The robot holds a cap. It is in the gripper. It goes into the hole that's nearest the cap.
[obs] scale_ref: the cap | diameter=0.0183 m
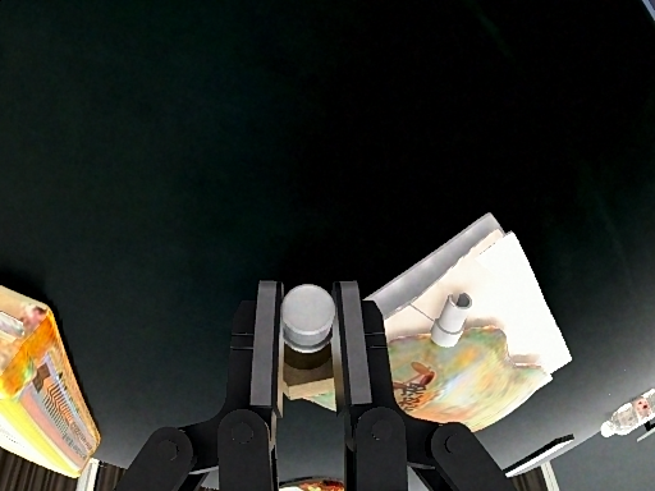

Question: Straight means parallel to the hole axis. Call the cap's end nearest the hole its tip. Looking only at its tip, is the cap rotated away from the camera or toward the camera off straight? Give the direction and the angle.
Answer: Away from the camera, 8°
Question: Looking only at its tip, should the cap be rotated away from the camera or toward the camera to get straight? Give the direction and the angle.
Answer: Toward the camera, 8°
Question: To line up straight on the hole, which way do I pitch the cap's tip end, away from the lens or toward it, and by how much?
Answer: Toward the lens, 8°
